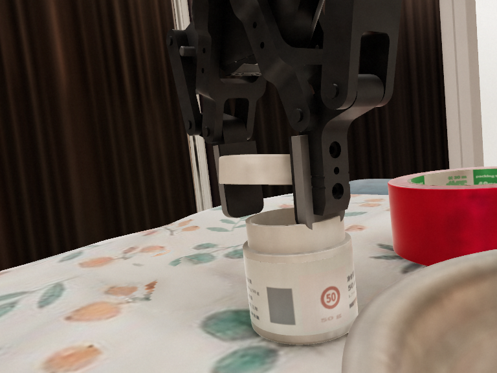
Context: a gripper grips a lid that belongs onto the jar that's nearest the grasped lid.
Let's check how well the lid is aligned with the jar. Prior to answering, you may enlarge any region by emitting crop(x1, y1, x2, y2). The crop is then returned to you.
crop(130, 100, 380, 350)
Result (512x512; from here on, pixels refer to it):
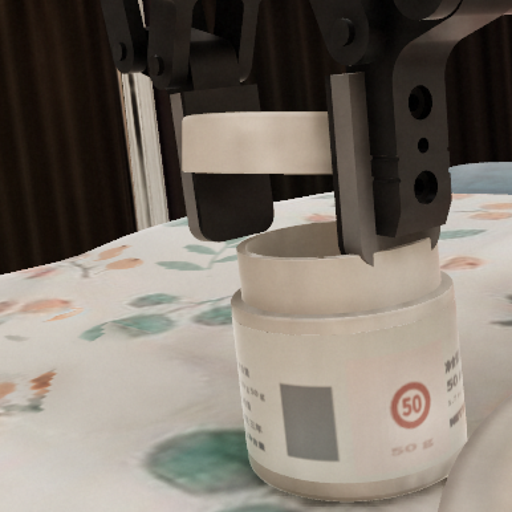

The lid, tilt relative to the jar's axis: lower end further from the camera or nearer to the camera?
Nearer

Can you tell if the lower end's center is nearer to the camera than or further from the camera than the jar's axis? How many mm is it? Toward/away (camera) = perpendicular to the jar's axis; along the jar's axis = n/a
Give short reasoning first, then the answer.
Lower end at [295, 171], jar at [335, 236]
Gap along the axis ≈ 13.9 mm
Pushed straight on, it lands at [302, 232]
Its miss has a component of 7.3 px further from the camera
Scale that way ≈ 0.82 px/mm
Offset = 7.3 / 0.82 = 8.9 mm
Answer: Further, 8.9 mm

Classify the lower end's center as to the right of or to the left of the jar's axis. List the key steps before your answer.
Lower end at [295, 171], jar at [335, 236]
Gap along the axis ≈ 13.9 mm
Pushed straight on, it lands at [302, 232]
Its miss has a component of 32.0 px to the left
Scale that way ≈ 4.54 px/mm
Offset = 32.0 / 4.54 = 7.0 mm
Answer: Left

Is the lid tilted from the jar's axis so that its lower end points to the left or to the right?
Left

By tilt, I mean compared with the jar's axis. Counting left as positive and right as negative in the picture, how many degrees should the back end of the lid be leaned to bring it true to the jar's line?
6°

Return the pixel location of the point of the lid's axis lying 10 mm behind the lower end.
[296, 127]

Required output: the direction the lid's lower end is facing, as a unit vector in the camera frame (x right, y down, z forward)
[0.00, 1.00, 0.02]

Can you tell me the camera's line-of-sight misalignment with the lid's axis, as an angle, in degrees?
89 degrees

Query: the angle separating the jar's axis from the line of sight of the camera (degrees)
79 degrees

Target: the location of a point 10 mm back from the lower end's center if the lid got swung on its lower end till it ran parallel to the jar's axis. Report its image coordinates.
[291, 127]

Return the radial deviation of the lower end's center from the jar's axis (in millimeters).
11.3 mm
